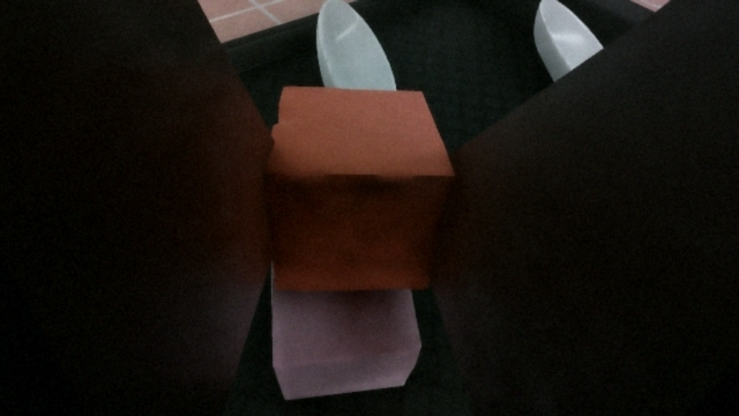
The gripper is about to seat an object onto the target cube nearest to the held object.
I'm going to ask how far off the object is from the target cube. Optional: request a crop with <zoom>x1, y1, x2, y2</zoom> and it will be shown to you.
<zoom>170, 16, 570, 416</zoom>
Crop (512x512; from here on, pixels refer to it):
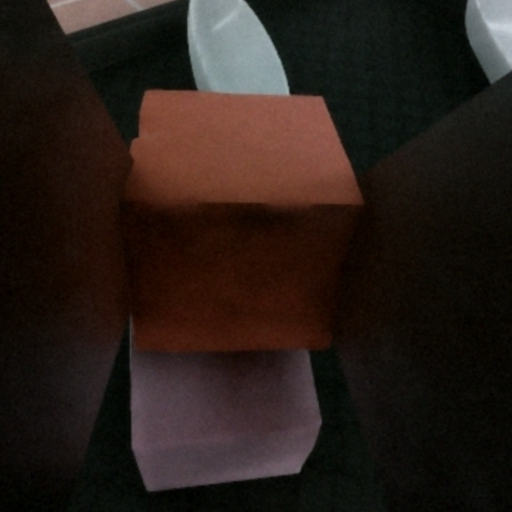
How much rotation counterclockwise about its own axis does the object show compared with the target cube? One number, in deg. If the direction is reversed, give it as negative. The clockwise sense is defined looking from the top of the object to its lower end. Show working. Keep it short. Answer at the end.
Across its lower end, its midline runs from [145, 279] to [314, 279]
Matched to the target cube, that would run from [145, 284] to [312, 275]
So it's rolled about 5° clockwise
=> -5
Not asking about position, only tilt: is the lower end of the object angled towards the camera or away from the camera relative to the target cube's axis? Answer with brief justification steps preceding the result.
If it were straight, the object would be seen about 33° from end-on
It's seen about 47° from end-on
Its top leans 47 - 33 = 14° away from the camera, so its lower end points towards the camera
=> Towards
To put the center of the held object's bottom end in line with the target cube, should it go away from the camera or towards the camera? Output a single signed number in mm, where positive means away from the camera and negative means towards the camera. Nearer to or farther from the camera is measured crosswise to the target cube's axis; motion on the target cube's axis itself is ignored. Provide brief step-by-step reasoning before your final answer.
Lower end at [231, 279], target cube at [219, 348]
Gap along the axis ≈ 5.0 mm
Pushed straight on, it lands at [230, 292]
Its miss has a component of 56.3 px away from the camera
Scale that way ≈ 4.47 px/mm
Offset = 56.3 / 4.47 = 12.6 mm
=> -12.6
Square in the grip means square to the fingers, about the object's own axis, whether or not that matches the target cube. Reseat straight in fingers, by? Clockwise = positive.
+2°
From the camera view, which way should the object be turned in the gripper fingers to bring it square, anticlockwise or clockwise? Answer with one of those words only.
clockwise
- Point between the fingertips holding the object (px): [229, 222]
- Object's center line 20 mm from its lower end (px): [235, 195]
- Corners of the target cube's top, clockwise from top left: [128, 281], [291, 268], [326, 427], [126, 452]
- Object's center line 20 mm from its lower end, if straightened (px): [234, 214]
